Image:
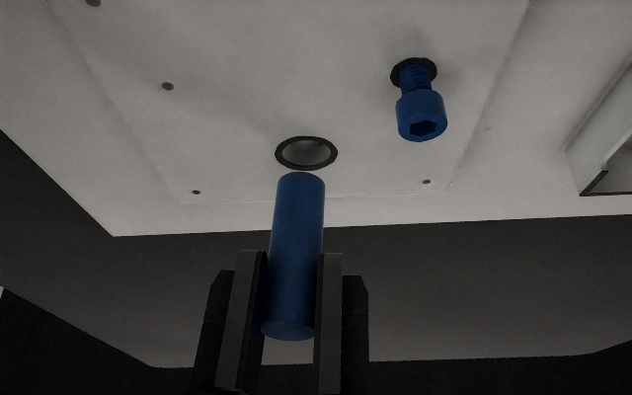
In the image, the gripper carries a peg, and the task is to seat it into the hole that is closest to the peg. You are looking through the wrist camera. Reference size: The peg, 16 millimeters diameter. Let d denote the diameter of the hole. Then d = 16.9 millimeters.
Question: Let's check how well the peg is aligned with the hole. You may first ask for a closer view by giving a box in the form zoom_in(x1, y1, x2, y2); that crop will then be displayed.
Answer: zoom_in(170, 35, 530, 395)
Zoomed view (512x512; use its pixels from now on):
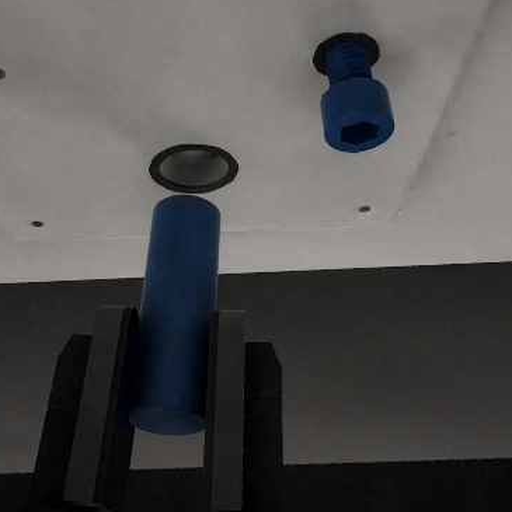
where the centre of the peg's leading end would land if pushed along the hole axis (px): [186, 166]
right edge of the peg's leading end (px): [221, 216]
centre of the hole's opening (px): [194, 170]
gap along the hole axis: 13 mm
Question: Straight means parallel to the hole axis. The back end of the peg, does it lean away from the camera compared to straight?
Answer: No
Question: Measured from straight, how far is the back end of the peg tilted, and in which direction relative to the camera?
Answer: 7°, toward the camera
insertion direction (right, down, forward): [-0.03, -0.88, 0.47]
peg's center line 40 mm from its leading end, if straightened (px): [190, 383]
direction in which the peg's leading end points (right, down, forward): [0.06, -0.81, 0.58]
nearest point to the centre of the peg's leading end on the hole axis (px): [195, 217]
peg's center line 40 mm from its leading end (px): [172, 374]
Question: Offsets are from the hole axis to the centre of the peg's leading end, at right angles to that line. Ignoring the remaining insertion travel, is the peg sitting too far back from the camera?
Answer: No.
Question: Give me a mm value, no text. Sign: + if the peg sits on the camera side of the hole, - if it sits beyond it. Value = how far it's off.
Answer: 2
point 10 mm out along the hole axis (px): [195, 205]
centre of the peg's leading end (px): [186, 214]
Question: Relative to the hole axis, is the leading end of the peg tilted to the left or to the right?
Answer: right
